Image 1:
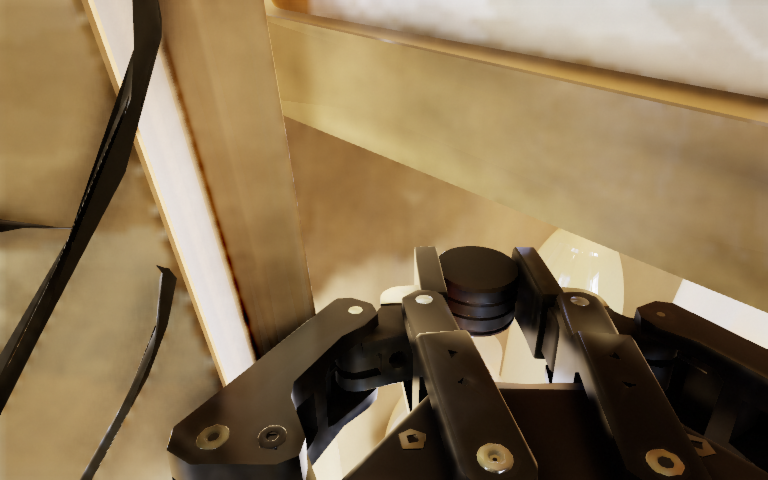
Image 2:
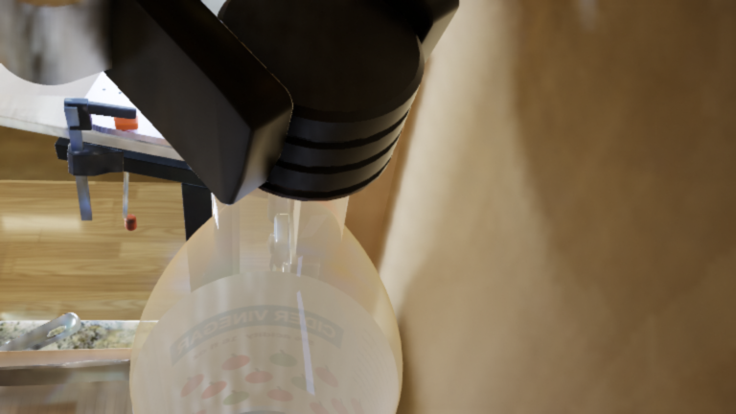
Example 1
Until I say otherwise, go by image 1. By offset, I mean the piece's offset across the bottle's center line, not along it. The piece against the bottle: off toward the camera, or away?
away

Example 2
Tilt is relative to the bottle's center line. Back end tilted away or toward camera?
away

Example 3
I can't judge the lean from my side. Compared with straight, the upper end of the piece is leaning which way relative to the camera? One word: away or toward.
away

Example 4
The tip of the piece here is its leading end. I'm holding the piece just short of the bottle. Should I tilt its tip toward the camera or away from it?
Away from the camera.
